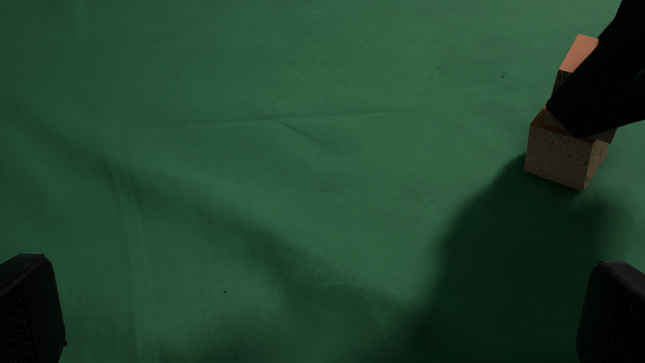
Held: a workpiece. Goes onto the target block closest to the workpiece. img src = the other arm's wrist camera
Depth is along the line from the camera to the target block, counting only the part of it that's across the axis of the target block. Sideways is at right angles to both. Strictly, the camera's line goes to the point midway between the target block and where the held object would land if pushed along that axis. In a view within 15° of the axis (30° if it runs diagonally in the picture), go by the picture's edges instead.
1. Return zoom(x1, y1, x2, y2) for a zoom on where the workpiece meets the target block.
zoom(465, 30, 645, 210)
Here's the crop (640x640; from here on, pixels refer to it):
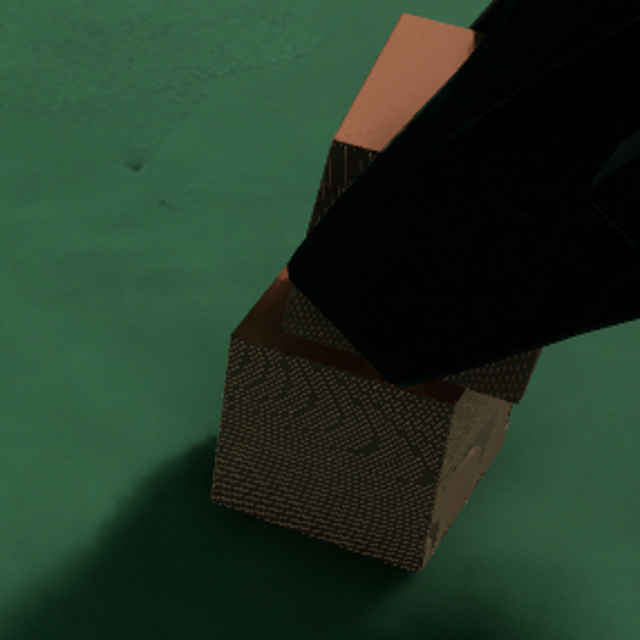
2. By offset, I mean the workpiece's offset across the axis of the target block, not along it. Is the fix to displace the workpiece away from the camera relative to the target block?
Yes
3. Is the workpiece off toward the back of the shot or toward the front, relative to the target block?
Toward the front
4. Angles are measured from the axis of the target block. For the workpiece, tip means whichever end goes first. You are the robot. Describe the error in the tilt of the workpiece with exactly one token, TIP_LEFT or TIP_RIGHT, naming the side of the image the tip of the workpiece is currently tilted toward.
TIP_LEFT
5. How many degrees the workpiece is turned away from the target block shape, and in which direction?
7° counterclockwise
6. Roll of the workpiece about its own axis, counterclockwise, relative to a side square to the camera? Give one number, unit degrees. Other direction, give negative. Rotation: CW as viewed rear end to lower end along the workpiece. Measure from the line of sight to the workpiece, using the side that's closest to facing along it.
-4
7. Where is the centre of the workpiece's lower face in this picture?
[429, 298]
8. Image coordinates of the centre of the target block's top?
[386, 304]
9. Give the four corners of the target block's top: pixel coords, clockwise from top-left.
[324, 213], [544, 274], [455, 406], [227, 335]
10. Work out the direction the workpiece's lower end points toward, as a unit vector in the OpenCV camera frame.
[0.04, 0.70, 0.71]
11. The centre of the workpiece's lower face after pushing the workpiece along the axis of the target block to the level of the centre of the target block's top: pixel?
[423, 327]
